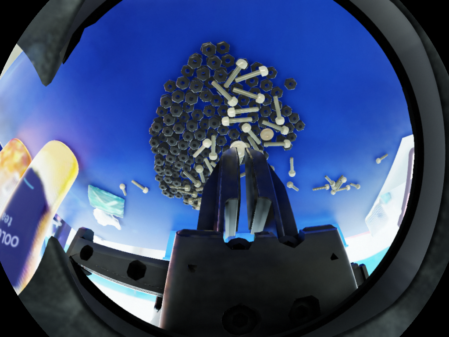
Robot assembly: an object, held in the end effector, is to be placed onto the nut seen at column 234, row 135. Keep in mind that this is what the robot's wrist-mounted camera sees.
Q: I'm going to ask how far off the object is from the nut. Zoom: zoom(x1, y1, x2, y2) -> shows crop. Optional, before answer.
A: zoom(190, 90, 290, 190)
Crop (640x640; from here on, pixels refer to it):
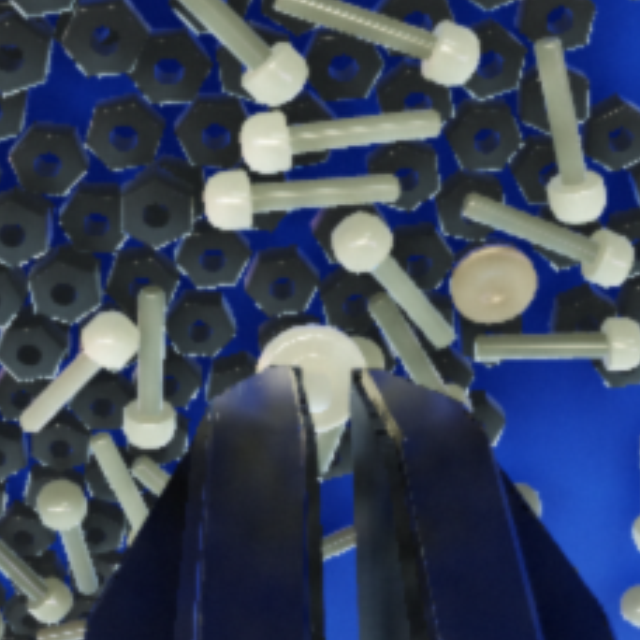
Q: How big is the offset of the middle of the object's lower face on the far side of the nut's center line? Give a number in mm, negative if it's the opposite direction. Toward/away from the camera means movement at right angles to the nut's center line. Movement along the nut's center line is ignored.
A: 3.3
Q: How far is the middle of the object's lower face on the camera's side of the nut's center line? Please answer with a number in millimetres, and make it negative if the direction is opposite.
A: -3.3
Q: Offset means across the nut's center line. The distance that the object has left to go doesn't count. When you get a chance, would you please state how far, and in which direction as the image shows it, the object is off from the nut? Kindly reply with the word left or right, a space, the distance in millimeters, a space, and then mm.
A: right 1.9 mm
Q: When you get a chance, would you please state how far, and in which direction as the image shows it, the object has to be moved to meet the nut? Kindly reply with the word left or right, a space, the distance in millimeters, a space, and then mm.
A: left 1.9 mm
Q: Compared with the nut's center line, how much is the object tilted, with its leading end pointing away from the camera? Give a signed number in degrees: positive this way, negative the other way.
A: 12.8
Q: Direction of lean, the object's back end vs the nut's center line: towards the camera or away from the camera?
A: Towards
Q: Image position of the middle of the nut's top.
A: (283, 288)
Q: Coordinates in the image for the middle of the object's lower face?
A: (311, 376)
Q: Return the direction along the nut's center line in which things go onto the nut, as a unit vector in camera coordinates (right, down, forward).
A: [-0.01, -0.68, 0.74]
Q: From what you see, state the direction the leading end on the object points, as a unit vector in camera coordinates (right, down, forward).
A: [0.01, -0.50, 0.87]
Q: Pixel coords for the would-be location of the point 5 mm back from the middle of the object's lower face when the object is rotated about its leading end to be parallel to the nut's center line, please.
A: (315, 405)
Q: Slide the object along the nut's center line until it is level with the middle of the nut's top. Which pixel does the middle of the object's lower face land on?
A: (302, 311)
